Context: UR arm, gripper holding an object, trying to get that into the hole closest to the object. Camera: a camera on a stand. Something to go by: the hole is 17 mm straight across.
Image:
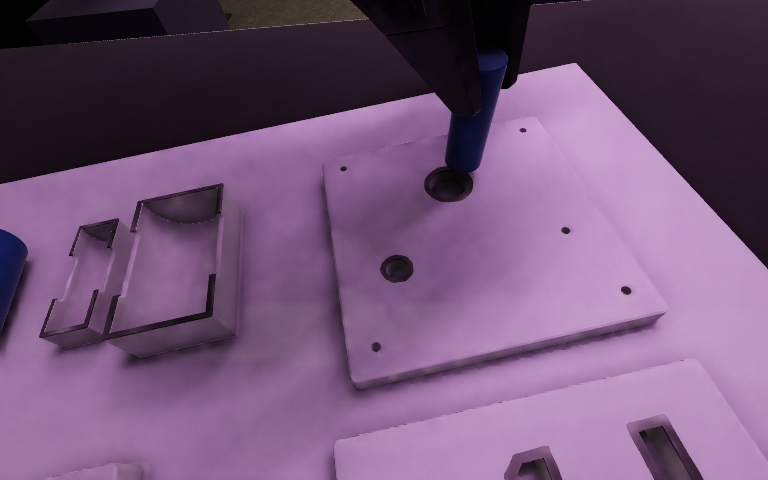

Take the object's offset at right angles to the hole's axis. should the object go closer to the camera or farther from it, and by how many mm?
closer to the camera, 8.4 mm

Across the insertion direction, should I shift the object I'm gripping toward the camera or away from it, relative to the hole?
I should shift it toward the camera.

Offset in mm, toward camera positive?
-8.4 mm

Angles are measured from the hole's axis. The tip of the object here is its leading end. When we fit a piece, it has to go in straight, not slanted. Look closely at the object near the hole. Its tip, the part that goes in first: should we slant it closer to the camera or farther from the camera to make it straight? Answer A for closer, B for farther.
A

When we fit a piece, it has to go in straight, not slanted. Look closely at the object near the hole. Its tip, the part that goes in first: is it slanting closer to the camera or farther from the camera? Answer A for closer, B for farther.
B

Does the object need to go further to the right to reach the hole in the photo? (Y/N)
N

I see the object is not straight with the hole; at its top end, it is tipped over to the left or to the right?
It is tipped to the right.

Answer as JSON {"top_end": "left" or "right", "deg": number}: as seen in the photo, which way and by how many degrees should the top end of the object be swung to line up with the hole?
{"top_end": "left", "deg": 4}

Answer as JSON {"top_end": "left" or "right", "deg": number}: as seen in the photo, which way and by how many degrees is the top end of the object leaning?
{"top_end": "right", "deg": 4}
